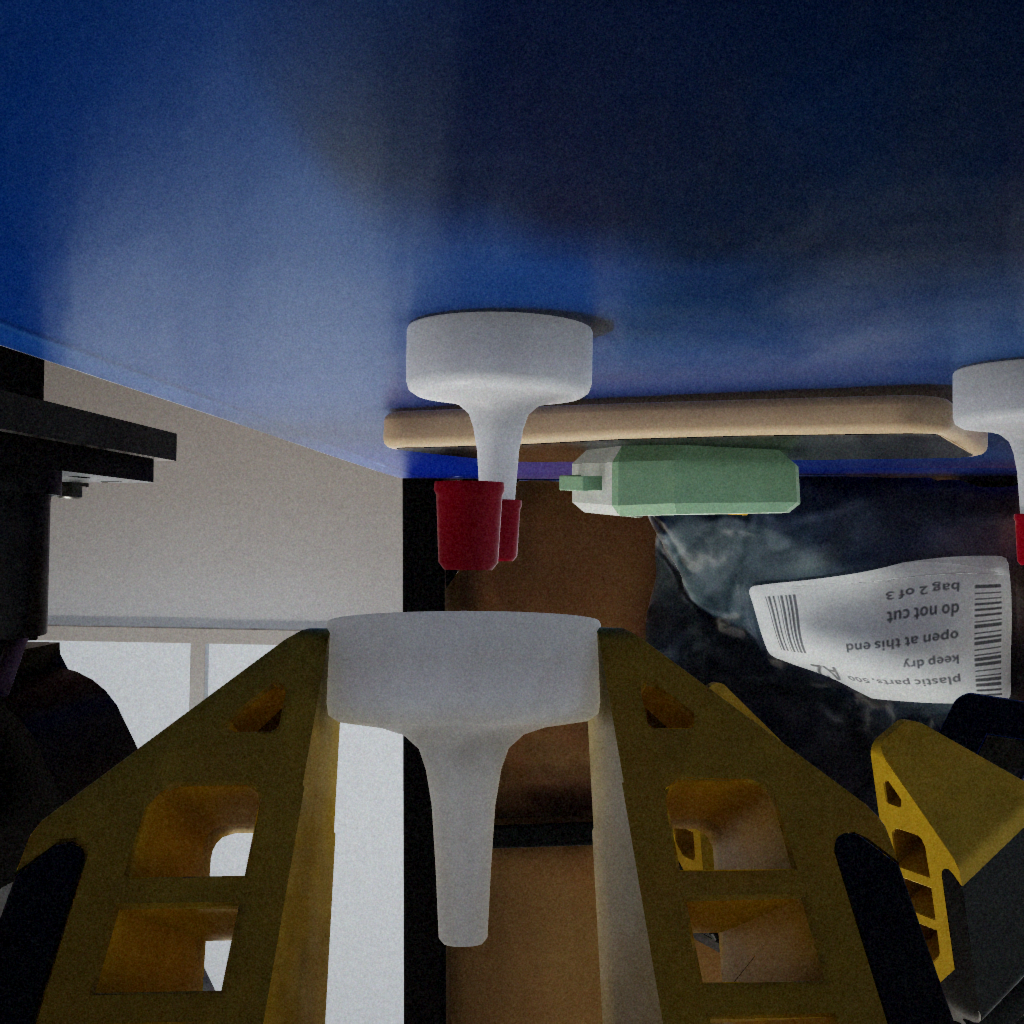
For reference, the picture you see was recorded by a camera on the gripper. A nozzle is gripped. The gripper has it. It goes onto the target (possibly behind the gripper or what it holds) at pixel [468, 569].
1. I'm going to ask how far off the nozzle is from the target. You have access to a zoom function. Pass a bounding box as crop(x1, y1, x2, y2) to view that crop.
crop(270, 490, 650, 870)
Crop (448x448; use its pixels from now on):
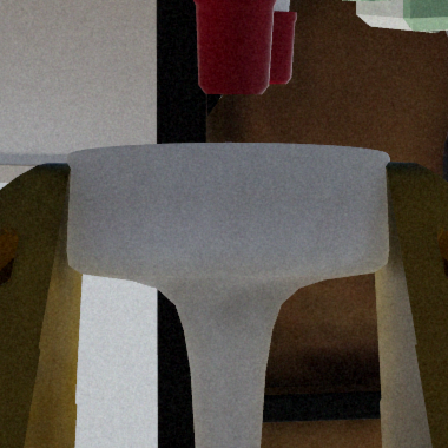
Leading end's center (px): (228, 156)
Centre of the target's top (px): (233, 93)
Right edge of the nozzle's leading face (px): (389, 155)
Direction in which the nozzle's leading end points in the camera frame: [0.00, -0.99, 0.17]
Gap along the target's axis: 6 mm
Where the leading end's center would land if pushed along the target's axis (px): (229, 94)
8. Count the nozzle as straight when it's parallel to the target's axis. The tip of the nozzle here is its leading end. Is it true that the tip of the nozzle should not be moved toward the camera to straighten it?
No
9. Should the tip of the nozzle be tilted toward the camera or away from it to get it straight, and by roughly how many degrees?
Toward the camera, 8°
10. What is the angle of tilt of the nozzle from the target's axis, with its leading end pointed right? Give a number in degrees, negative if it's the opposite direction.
-1
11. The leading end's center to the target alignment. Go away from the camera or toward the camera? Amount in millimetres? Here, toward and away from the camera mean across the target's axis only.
Unclear from this view: probably between 6 mm toward and 13 mm away. I'd look again from closer, or from another side.
